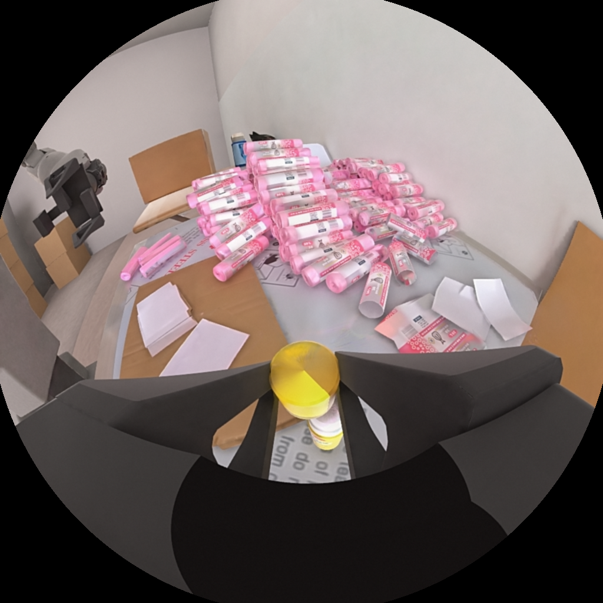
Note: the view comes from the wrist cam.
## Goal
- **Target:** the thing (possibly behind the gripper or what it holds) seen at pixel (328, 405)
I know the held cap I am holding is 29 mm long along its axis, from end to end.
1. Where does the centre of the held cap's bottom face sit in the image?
x=307, y=393

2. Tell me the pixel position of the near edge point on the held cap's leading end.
x=309, y=419

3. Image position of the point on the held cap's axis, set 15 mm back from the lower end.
x=306, y=383

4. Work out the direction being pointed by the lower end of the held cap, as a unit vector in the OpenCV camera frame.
[0.07, 0.65, 0.76]

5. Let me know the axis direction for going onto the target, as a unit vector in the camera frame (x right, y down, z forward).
[0.10, 0.71, 0.70]

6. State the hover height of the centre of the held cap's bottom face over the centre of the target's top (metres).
0.0040

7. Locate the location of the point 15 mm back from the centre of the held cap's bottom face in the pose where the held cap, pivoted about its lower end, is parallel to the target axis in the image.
x=305, y=380

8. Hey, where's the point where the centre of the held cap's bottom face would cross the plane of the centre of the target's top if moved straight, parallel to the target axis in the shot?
x=308, y=395

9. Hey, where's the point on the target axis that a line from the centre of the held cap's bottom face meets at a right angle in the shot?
x=328, y=402

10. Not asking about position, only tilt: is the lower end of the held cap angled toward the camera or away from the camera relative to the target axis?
Away

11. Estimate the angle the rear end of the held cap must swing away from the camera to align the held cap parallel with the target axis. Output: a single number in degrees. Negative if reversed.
5

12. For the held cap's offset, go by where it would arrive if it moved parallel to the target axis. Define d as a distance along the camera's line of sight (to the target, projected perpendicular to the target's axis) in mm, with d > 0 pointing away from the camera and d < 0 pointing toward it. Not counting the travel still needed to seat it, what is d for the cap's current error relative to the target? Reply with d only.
5.8
